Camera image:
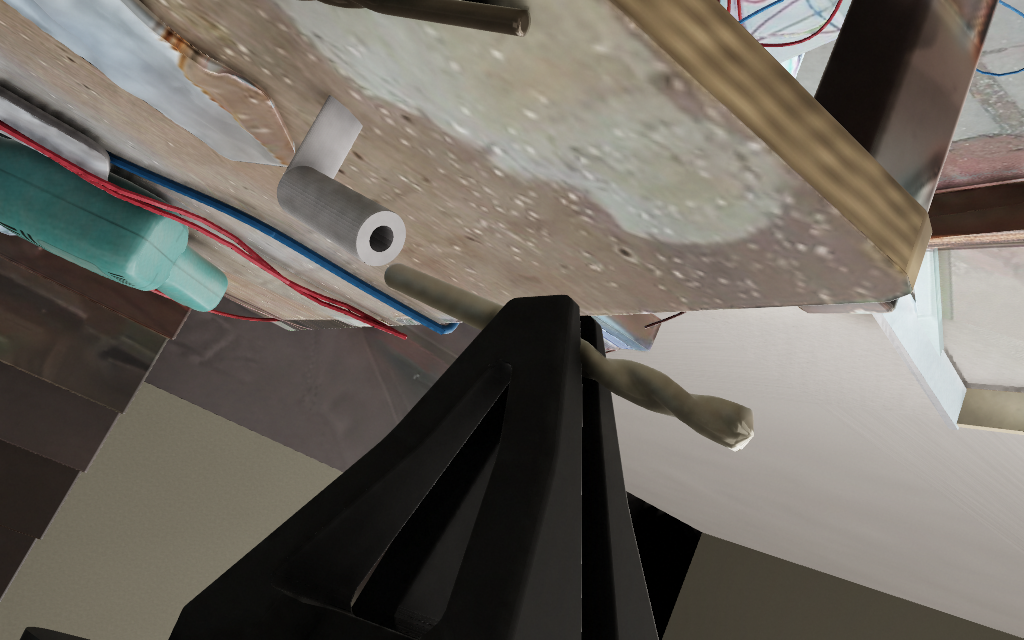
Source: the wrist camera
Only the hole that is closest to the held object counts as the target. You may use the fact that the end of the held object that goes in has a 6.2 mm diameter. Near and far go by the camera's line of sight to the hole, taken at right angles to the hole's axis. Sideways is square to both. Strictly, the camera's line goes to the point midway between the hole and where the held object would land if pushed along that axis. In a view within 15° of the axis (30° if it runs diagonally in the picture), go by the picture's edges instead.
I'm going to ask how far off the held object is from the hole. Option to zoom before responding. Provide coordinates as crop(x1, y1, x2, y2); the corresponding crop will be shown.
crop(270, 160, 540, 430)
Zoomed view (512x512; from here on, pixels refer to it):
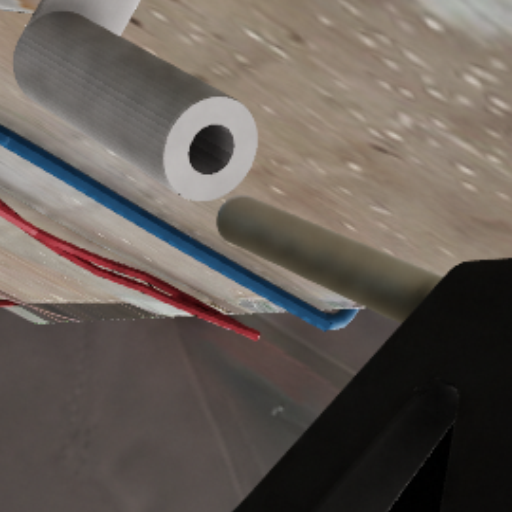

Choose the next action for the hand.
Swing the held object's rear end 5° toward the bottom of the picture and 10° away from the viewer, pivoting on its leading end. Shift the held object 5.8 mm toward the top of the picture and 8.2 mm away from the viewer. Then guide it straight in.
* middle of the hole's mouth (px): [211, 149]
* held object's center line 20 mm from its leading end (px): [324, 257]
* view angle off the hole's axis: 38°
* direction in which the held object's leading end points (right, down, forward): [-0.59, -0.26, 0.77]
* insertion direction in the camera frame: [-0.65, -0.39, 0.65]
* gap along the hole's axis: 22.0 mm
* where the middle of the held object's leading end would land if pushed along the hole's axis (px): [146, 160]
